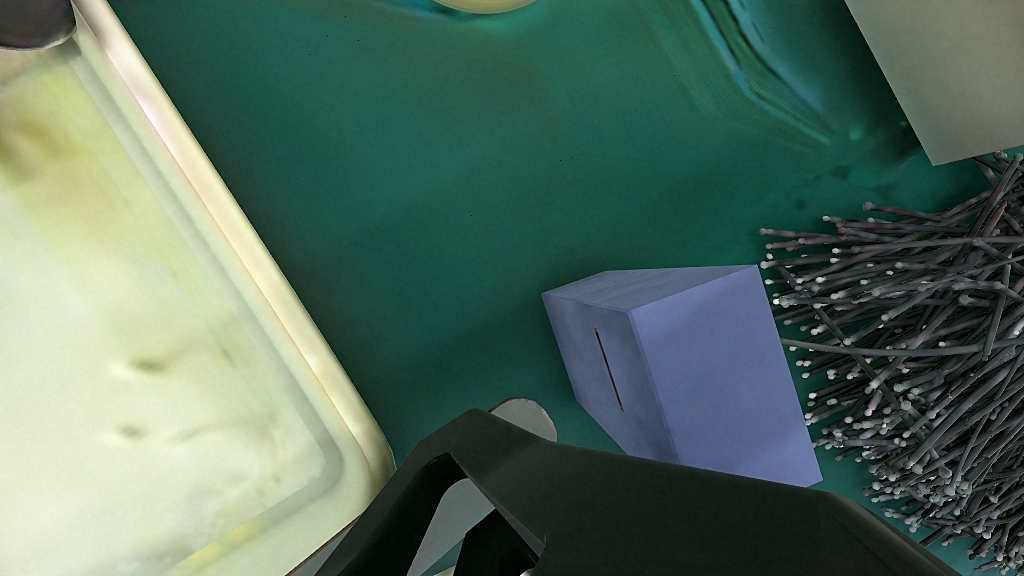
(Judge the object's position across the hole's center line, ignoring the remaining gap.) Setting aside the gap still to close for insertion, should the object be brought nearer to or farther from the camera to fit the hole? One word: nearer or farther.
farther

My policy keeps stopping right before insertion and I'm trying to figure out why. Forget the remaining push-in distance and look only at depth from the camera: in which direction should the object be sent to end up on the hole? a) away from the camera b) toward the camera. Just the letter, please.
a

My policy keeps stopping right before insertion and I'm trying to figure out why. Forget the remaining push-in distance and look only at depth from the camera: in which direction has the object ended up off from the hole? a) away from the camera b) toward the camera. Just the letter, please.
b

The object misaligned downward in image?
Yes

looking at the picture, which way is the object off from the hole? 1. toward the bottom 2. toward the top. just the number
1

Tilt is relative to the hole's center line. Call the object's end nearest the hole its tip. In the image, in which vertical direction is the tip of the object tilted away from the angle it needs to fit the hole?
Up

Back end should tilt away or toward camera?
away

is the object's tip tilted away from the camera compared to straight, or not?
yes

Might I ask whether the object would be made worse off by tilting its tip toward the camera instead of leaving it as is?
No
